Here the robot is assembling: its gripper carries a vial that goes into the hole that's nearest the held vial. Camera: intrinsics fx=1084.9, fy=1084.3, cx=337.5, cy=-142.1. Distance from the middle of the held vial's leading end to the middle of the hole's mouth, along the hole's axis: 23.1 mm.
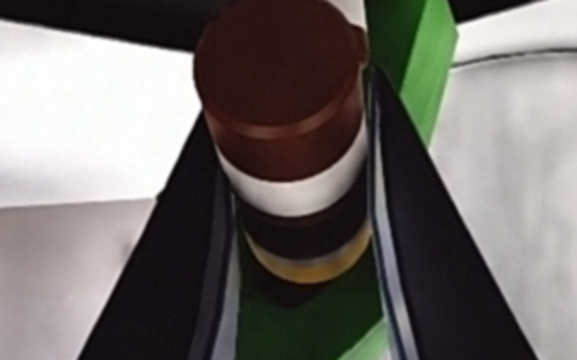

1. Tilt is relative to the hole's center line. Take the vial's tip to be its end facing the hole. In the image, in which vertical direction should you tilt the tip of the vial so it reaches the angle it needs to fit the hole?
Up
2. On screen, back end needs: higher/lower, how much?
Lower, 15.0°
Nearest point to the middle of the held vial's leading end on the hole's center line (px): (236, 225)
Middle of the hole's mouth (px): (278, 239)
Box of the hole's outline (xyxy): [216, 173, 341, 308]
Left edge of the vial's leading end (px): (245, 216)
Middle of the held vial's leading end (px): (309, 218)
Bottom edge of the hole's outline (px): (277, 308)
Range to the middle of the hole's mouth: 16.8 cm
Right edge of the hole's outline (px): (341, 238)
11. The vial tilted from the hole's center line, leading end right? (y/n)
No
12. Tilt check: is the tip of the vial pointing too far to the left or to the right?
left
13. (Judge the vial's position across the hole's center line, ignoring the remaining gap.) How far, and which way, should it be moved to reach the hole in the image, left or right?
9 mm left
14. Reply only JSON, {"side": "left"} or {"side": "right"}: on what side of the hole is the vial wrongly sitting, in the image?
{"side": "right"}
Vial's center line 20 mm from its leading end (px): (295, 153)
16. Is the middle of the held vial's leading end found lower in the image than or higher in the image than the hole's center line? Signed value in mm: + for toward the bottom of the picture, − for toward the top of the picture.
-1
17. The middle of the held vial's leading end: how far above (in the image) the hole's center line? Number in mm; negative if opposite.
1
